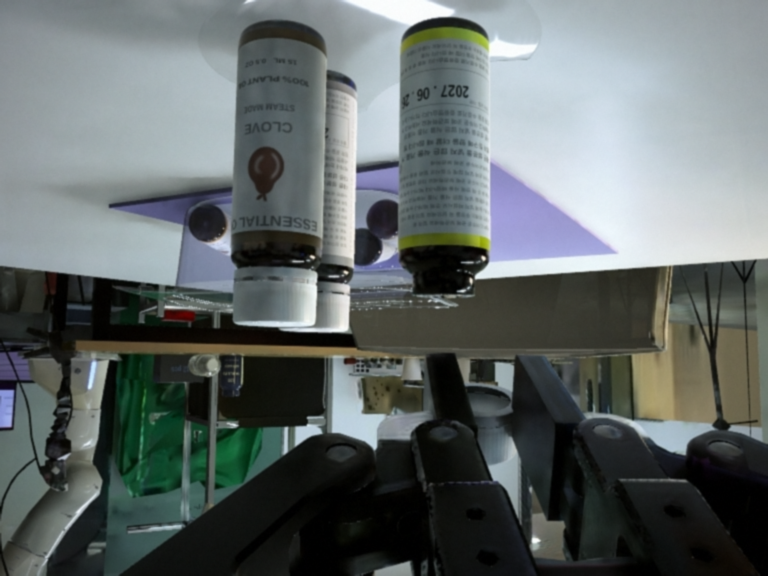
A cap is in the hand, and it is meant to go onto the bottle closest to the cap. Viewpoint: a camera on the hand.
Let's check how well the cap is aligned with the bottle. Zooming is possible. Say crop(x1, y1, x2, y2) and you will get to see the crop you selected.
crop(390, 250, 590, 450)
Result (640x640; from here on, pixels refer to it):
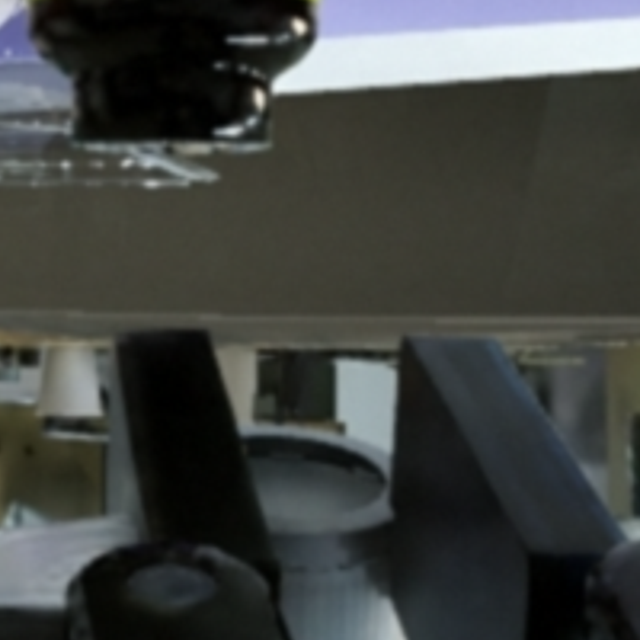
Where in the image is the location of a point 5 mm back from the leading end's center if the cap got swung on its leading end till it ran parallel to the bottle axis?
(282, 538)
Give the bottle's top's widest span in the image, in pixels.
200 px
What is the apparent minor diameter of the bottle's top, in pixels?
20 px
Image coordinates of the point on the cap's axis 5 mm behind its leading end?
(279, 532)
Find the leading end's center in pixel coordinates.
(282, 474)
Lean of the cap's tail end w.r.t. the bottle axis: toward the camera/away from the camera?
Away
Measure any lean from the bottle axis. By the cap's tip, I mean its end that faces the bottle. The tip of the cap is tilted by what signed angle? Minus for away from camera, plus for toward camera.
+20°
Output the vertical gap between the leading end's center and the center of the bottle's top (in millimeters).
26.1 mm
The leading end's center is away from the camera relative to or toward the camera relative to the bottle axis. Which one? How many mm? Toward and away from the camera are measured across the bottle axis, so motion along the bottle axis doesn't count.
Can't tell exactly from this view: somewhere between 4.0 mm toward and 7.0 mm away. A closer look or another angle would help.
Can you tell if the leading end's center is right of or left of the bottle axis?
Right
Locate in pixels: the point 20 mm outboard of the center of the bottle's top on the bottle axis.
(170, 396)
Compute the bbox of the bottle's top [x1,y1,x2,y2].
[72, 134, 272, 154]
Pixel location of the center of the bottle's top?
(171, 144)
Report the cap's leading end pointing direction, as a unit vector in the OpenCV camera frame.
[0.01, -0.97, -0.24]
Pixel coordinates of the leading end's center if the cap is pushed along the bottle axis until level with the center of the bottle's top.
(282, 148)
